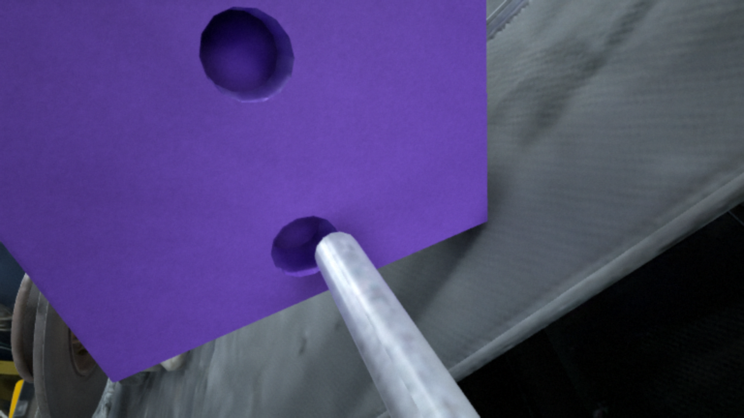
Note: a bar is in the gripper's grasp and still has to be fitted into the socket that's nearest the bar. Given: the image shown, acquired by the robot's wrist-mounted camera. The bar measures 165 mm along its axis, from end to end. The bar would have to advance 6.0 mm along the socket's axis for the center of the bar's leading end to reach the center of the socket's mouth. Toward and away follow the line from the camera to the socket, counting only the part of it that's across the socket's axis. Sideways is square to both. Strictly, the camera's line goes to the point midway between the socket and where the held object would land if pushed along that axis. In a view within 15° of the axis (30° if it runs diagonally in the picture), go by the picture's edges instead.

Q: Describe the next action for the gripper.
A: Tilt the bar's tail end 3.7 degrees to the right, pivoting on its leading end. Shift the bar 4.8 mm to the left. Then push it straight in.
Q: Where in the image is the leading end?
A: (334, 248)
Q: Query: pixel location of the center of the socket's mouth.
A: (306, 247)
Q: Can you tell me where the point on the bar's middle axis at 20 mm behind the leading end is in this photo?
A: (370, 312)
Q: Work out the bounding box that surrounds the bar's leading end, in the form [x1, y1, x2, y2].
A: [313, 228, 355, 267]
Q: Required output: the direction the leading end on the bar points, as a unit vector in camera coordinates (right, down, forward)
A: [-0.37, -0.44, 0.82]
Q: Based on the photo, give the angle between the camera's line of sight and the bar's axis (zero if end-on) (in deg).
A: 36.7
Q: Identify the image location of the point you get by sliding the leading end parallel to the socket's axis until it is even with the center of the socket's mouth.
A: (325, 235)
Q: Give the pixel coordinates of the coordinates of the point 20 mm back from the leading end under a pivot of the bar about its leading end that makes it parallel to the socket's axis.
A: (377, 307)
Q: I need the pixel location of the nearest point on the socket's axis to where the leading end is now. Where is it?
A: (314, 261)
